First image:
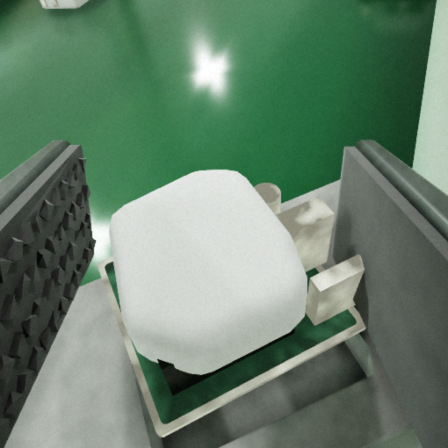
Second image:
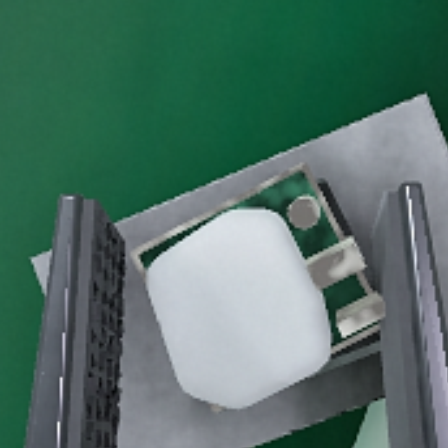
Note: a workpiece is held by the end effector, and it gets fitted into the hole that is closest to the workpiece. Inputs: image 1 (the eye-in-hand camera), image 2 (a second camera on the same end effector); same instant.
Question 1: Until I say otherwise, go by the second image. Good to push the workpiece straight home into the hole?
No. Tilt the workpiece's tail end 6° left and 3° up in the image, pivoting on its leading end. Turn it 5° clockwise, as seen from its tail end. Move the workpiece 2.9 mm down in the image. Then push it straight in.
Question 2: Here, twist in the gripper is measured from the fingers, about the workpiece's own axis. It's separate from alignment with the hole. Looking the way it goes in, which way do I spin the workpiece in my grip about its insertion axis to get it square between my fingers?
Clockwise
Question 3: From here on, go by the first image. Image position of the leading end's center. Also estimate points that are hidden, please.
(225, 294)
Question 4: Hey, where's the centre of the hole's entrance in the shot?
(233, 329)
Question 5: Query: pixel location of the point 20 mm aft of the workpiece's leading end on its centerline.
(216, 232)
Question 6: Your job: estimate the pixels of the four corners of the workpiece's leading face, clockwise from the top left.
(98, 267), (269, 195), (374, 326), (159, 440)
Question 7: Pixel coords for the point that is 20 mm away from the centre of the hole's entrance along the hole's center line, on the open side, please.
(214, 272)
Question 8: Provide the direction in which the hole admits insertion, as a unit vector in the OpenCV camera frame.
[0.20, 0.71, 0.68]
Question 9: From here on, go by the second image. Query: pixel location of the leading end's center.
(263, 285)
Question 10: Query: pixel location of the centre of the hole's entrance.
(272, 294)
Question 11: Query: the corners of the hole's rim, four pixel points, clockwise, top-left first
(151, 247), (331, 173), (398, 343), (215, 413)
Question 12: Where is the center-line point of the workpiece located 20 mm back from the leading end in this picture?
(252, 303)
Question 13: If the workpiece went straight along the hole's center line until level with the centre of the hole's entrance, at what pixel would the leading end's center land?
(271, 281)
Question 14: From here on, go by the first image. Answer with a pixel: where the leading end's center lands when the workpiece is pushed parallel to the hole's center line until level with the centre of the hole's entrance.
(232, 316)
